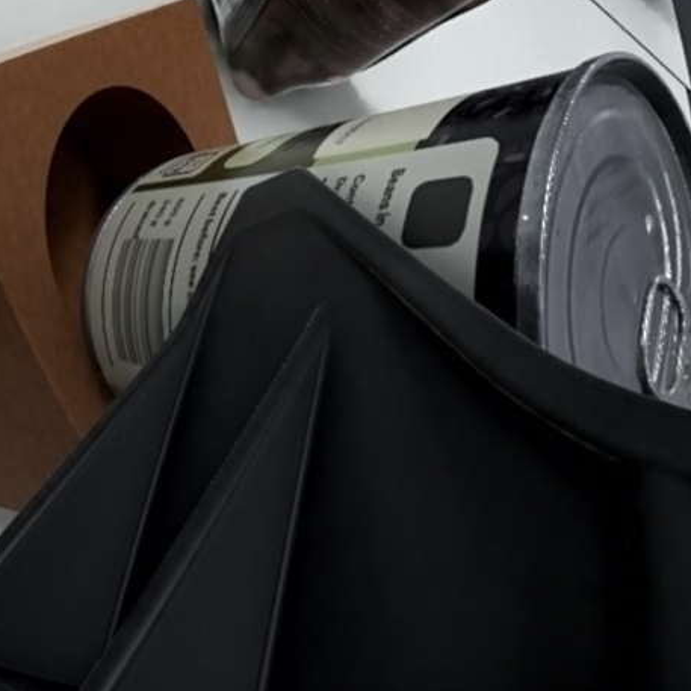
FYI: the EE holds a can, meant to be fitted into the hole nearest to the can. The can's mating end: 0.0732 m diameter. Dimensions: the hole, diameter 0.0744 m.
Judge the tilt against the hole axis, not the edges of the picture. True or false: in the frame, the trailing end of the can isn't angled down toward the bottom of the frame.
False
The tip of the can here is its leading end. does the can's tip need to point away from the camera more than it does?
no
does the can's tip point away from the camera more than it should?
yes
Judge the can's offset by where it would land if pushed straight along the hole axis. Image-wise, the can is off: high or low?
Low
